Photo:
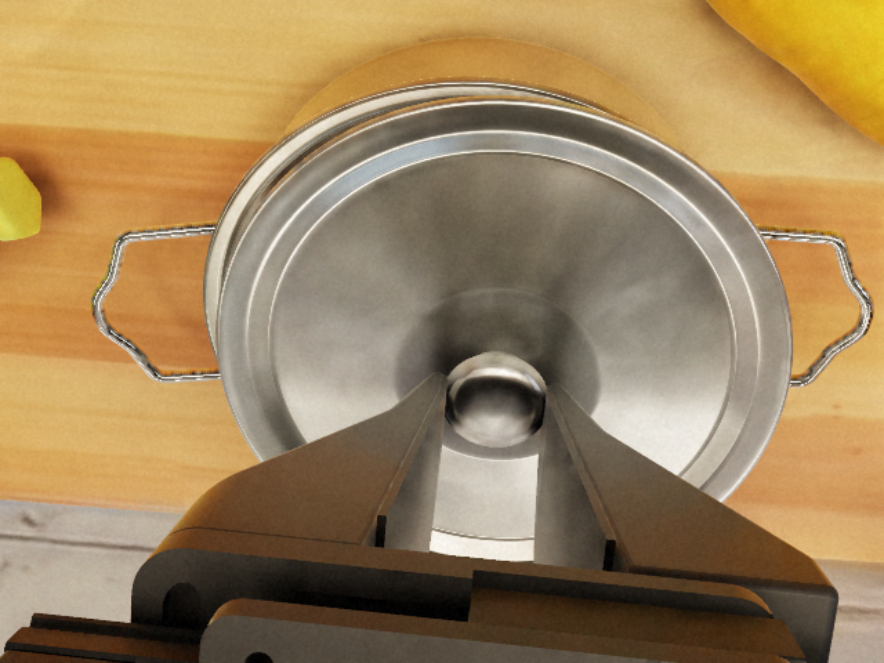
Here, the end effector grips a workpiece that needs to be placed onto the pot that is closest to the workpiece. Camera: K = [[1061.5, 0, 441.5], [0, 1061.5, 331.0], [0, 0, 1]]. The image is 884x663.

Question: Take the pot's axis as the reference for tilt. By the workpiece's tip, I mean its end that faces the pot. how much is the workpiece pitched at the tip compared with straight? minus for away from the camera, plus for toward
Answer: -6°
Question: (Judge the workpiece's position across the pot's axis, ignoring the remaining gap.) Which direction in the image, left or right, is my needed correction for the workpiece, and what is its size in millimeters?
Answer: Left, 5 mm
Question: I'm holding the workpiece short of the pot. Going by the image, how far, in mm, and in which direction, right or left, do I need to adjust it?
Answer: 5 mm, left
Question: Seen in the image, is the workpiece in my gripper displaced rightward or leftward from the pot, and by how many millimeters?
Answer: Rightward, 5 mm
